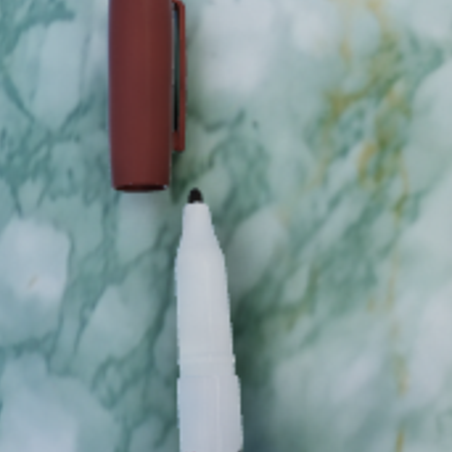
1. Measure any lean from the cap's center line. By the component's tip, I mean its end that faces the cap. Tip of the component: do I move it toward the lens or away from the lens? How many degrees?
Toward the lens, 14°

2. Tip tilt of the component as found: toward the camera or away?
As found, the tip is tilted 14° away from the camera.

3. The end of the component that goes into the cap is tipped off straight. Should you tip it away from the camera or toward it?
toward

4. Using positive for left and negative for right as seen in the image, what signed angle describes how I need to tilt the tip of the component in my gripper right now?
-3°

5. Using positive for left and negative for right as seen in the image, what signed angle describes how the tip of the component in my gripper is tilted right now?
3°

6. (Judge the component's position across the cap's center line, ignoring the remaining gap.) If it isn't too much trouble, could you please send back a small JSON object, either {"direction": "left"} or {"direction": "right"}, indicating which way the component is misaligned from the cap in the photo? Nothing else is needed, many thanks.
{"direction": "right"}

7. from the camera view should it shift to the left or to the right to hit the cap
to the left

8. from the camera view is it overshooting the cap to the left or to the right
to the right
